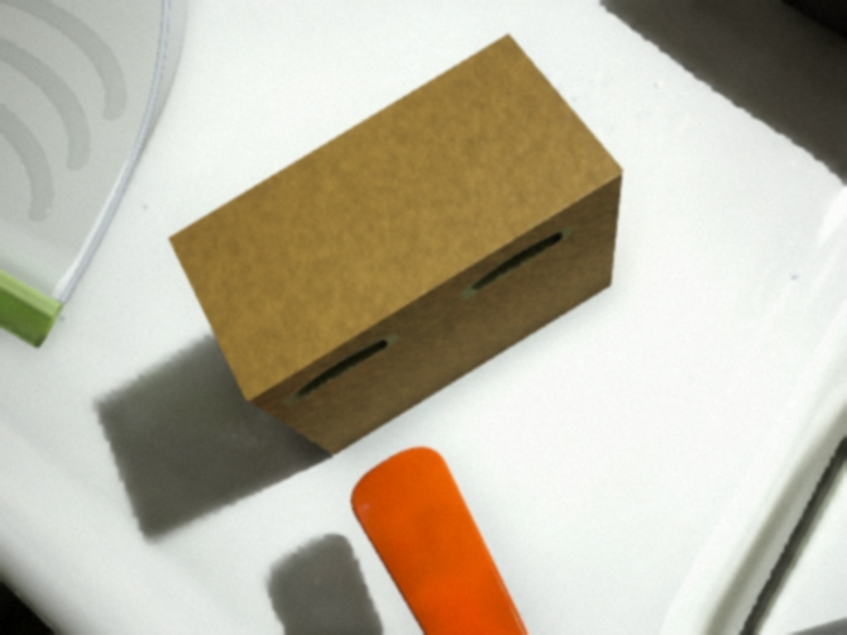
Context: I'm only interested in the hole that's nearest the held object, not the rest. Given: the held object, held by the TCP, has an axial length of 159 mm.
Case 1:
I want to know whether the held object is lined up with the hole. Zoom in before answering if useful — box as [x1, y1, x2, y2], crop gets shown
[60, 155, 540, 635]
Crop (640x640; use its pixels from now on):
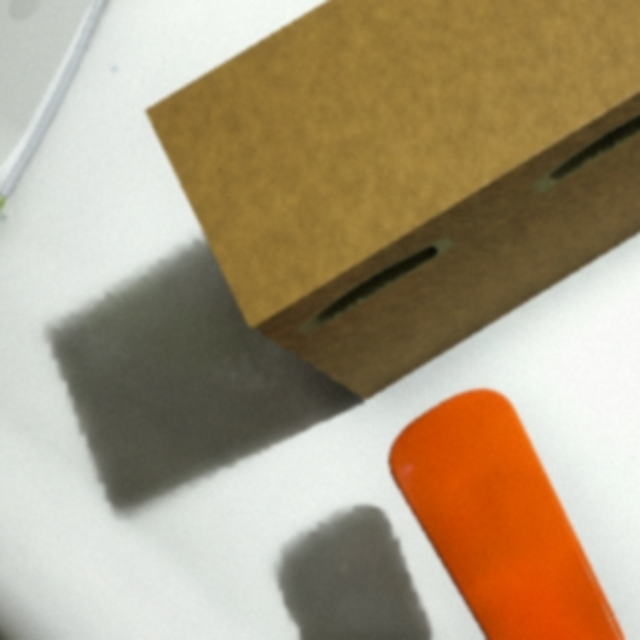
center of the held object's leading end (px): (434, 407)
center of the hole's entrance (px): (373, 284)
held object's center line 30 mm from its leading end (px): (523, 575)
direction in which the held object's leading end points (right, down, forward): [-0.47, -0.79, 0.39]
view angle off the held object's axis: 75 degrees
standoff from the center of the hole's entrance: 20 mm
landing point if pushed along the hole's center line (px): (380, 308)

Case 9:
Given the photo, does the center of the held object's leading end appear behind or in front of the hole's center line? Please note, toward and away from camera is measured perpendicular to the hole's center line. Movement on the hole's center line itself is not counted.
behind

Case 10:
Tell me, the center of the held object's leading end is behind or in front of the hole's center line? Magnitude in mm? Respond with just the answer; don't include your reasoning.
behind, 11 mm

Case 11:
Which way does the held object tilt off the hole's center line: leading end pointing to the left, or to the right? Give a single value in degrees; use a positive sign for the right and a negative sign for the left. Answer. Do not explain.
1
